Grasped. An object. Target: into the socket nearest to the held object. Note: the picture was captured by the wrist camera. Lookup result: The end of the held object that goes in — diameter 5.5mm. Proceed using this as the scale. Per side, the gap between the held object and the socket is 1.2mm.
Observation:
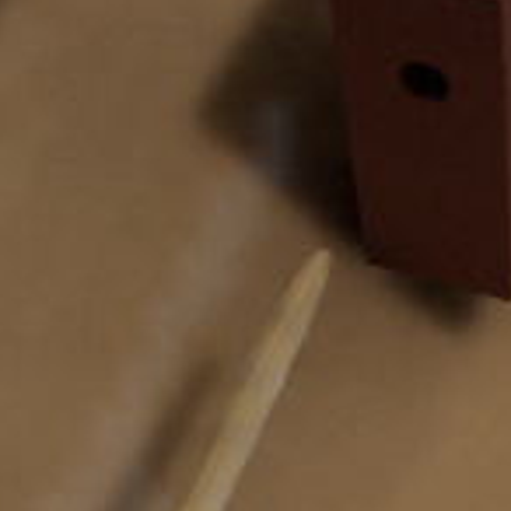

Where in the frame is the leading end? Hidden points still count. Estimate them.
[324, 253]
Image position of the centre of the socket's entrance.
[424, 81]
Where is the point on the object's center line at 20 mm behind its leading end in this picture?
[279, 341]
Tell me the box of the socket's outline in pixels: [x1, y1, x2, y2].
[399, 62, 449, 100]
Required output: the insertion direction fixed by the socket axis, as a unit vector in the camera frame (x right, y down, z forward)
[0.40, -0.78, 0.48]
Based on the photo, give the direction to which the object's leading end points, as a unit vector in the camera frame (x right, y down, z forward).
[0.32, -0.63, 0.70]
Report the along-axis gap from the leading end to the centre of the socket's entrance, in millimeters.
32.4 mm
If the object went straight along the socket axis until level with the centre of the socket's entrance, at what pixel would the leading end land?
[407, 90]
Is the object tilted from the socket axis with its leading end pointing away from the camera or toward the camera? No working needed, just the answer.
Away
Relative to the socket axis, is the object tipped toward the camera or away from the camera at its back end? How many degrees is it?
Toward, 16°
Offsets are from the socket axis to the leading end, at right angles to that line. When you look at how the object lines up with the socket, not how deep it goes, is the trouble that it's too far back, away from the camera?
Yes
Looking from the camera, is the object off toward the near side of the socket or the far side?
Far side
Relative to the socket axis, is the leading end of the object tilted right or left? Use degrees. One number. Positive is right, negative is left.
0
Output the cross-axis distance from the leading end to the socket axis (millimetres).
4.2 mm
